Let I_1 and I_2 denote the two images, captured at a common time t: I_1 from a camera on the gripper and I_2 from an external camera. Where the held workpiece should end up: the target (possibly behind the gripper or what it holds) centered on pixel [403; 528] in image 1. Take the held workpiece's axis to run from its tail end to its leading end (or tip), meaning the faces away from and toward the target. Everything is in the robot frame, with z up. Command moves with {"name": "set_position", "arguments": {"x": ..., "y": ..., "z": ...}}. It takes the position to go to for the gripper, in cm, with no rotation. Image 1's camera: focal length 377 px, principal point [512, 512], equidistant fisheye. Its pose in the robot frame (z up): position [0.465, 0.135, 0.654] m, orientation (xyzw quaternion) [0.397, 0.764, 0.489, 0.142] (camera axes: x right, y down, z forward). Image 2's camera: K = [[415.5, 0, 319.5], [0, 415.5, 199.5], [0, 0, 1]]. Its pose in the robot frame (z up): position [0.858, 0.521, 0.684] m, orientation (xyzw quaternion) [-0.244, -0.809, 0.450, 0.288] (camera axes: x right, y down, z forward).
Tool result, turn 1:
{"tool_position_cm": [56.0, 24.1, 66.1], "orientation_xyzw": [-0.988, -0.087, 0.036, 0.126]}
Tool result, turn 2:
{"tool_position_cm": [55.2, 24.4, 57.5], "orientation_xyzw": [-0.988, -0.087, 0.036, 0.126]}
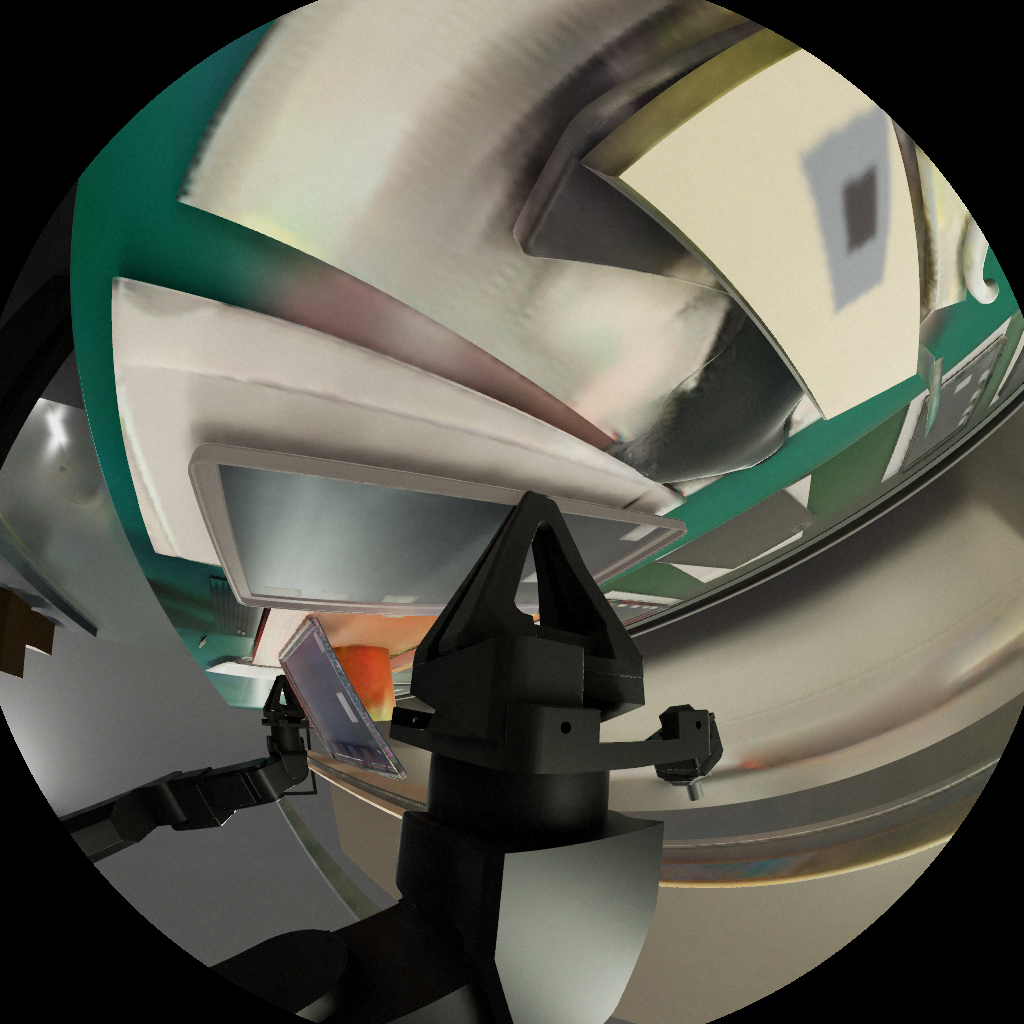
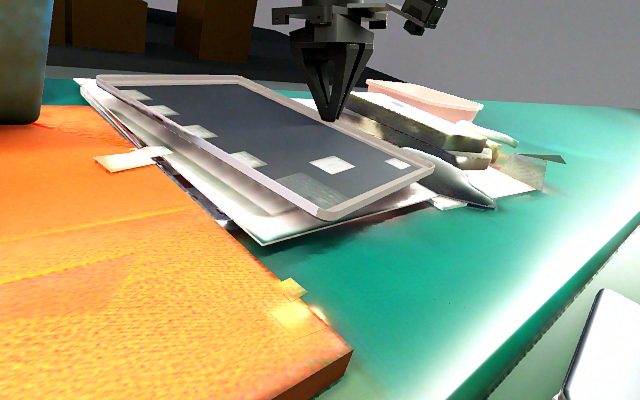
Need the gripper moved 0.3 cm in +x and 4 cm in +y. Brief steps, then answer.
Now at [55.2, 24.4, 57.5]
Move by [0.3, 4.0, 0.0]
x: 55.2 + 0.3 = 55.5
y: 24.4 + 4.0 = 28.4
z: 57.5 + 0.0 = 57.5
Answer: {"name": "set_position", "arguments": {"x": 55.5, "y": 28.4, "z": 57.5}}
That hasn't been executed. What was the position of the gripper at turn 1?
[56.0, 24.1, 66.1]
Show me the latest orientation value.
[-0.988, -0.087, 0.036, 0.126]
